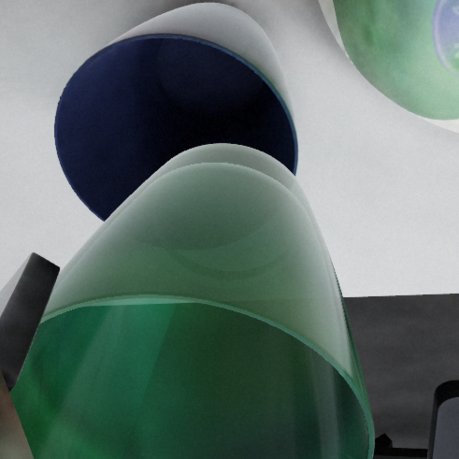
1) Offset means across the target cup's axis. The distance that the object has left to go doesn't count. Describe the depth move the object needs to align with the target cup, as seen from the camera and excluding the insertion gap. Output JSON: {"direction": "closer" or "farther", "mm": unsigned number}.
{"direction": "closer", "mm": 7.0}
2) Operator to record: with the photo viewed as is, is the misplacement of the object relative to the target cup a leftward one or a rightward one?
Rightward
